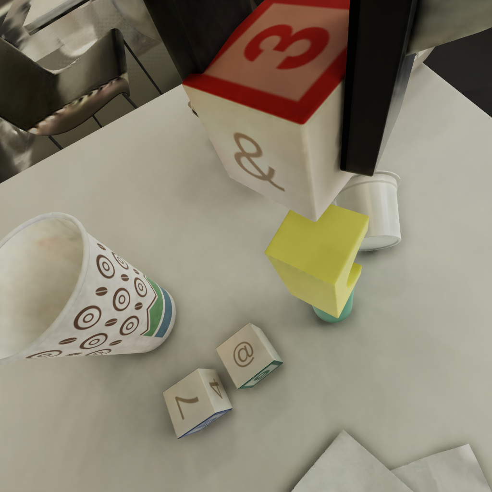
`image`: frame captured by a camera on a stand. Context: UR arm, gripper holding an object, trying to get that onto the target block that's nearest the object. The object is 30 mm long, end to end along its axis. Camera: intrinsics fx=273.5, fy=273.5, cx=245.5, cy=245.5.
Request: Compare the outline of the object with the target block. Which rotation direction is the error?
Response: Clockwise

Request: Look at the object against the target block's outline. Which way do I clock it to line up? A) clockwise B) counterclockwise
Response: B
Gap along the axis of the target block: 33.0 mm
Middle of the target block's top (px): [314, 235]
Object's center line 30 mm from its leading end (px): [283, 45]
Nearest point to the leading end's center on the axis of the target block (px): [303, 180]

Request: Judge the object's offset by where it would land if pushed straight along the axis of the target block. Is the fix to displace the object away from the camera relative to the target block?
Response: No

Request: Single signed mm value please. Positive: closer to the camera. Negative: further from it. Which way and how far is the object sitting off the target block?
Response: -7.2
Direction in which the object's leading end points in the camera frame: [0.28, 0.42, 0.86]

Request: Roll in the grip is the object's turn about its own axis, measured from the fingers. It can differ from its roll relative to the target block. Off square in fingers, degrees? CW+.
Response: +13°

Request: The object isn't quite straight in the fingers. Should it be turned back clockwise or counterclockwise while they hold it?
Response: It should be turned back counterclockwise, 13 degrees.
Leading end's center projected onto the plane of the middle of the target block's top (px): [313, 218]

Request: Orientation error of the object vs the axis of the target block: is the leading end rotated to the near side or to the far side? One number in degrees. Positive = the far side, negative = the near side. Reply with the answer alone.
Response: 0

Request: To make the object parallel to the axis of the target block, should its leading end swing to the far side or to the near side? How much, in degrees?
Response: 0°
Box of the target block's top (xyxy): [262, 193, 370, 286]
